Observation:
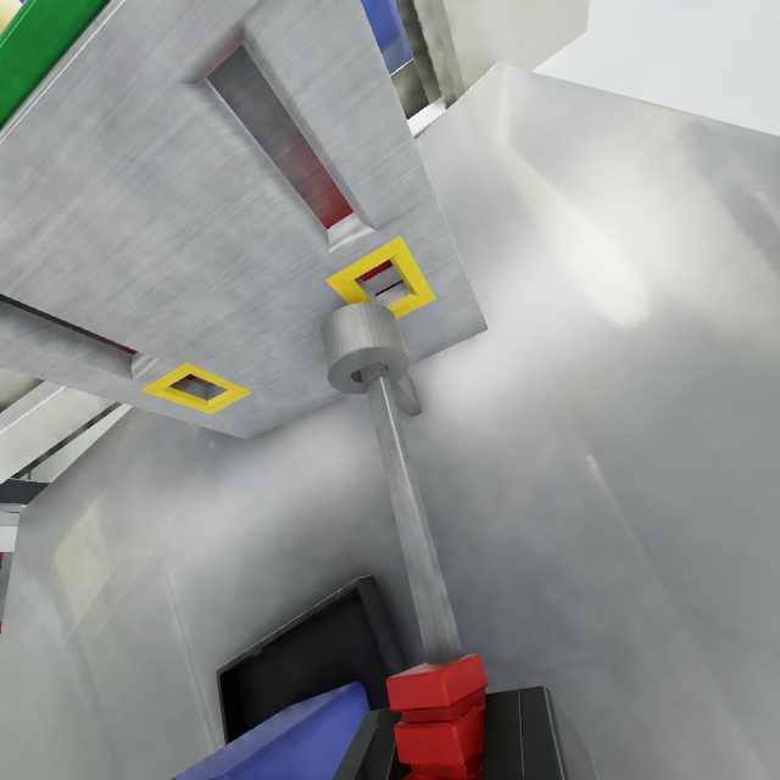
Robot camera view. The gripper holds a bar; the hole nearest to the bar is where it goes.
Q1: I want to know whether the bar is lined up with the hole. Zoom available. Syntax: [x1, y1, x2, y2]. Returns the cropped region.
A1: [330, 330, 460, 460]
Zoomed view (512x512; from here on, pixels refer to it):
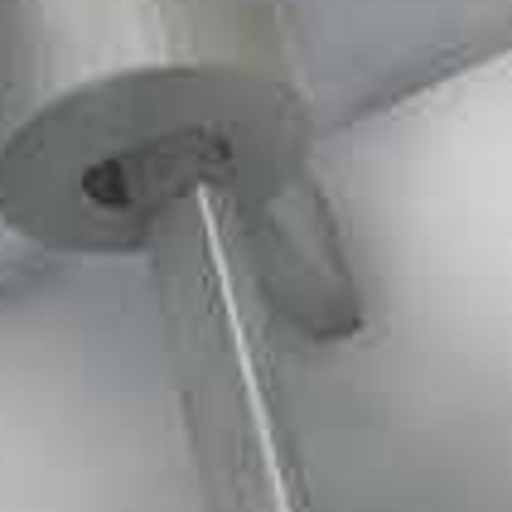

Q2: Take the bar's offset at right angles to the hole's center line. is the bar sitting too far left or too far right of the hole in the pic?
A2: too far right

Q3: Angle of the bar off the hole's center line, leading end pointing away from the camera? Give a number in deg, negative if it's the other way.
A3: 6

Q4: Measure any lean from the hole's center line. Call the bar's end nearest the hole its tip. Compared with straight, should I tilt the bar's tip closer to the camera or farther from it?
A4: Closer to the camera.

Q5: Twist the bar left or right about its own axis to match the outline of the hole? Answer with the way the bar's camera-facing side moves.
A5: Right

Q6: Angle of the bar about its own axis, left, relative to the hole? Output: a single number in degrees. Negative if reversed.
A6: 22

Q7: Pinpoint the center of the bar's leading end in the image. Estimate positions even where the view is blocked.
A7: [185, 208]

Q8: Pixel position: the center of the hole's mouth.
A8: [155, 168]

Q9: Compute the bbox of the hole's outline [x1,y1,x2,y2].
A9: [79, 125, 230, 209]

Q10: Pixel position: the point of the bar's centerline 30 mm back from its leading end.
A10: [253, 485]

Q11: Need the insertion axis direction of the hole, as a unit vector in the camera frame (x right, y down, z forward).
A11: [-0.22, -0.85, 0.48]

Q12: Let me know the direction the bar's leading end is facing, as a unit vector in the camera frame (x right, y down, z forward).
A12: [-0.22, -0.80, 0.56]

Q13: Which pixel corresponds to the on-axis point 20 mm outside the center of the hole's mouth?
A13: [197, 346]

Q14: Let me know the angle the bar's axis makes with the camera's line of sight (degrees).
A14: 54°

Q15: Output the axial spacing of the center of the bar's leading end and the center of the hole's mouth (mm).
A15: 5.4 mm

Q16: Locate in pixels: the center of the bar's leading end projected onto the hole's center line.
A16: [165, 214]

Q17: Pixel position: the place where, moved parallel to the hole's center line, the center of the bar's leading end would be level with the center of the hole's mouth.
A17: [174, 163]
